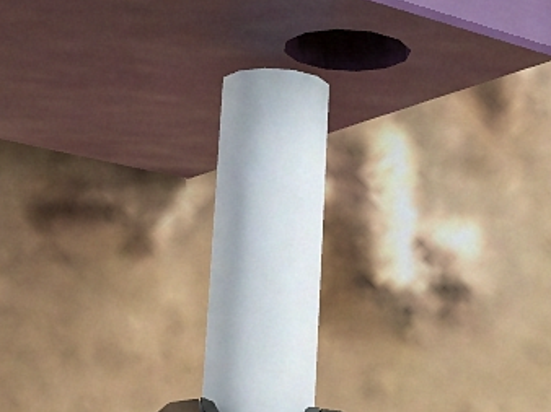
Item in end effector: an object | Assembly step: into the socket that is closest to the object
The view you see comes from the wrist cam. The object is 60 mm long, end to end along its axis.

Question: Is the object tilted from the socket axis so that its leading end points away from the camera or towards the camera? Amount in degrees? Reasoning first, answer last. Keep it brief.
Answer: If it were straight, the object would be seen about 72° from end-on
It's seen about 72° from end-on
Its tail end leans 72 - 72 = 0°
Answer: 0°

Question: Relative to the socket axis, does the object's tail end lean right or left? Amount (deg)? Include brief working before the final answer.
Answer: Leading end at [275, 85]
20 mm back along its center line: [260, 356]
If it were straight, that would be at [258, 355]
The difference has a component of 2.0 px right
At about 14.24 px/mm, that's 2.0 / 14.24 = 0.1 mm
Its tail end leans asin(0.1 / 20) = 0° that way
Answer: 0°

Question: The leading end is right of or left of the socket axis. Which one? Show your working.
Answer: Leading end at [275, 85], socket at [346, 51]
Gap along the axis ≈ 2.8 mm
Pushed straight in, it lands at [277, 49]
Its miss has a component of 69.0 px left
Scale that way ≈ 13.54 px/mm
Offset = 69.0 / 13.54 = 5.1 mm
Answer: Left

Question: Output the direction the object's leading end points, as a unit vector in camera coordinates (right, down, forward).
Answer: [0.07, -0.97, 0.25]
